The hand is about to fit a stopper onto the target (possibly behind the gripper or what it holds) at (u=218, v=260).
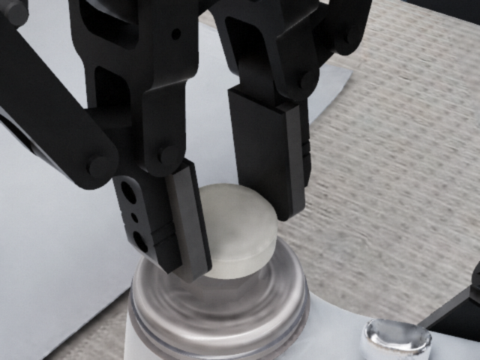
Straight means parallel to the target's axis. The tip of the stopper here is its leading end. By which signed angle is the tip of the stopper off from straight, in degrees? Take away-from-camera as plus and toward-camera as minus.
+4°
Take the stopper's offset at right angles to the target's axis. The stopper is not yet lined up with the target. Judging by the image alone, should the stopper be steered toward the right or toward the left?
Toward the left
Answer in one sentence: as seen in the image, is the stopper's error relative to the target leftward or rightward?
Its error is rightward.
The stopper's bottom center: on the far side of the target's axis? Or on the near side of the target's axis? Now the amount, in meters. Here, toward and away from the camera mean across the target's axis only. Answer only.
0.002 m to the far side
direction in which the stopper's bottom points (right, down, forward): [-0.05, 0.71, 0.70]
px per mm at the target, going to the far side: 2.5
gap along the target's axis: 0.007 m
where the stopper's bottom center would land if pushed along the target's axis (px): (224, 255)
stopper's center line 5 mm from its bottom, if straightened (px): (224, 226)
